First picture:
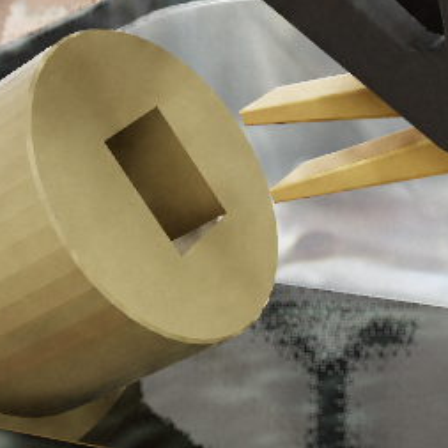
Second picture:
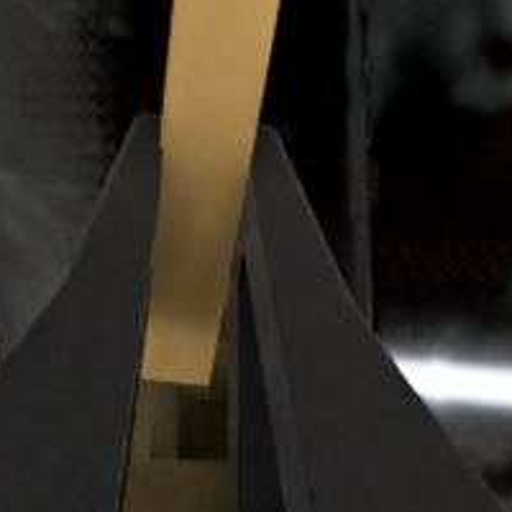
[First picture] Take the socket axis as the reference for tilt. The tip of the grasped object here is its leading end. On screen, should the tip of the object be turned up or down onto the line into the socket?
down
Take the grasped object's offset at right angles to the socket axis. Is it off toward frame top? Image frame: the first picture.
No
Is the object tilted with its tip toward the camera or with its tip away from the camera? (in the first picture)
It's tilted 9° with its tip away from the camera.
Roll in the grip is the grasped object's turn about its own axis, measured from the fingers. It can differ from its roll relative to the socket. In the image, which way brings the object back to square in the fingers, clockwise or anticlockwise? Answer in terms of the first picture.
anticlockwise
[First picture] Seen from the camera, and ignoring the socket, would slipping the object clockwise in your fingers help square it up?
No
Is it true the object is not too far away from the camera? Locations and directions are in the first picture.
No
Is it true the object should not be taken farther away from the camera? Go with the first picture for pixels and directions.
Yes
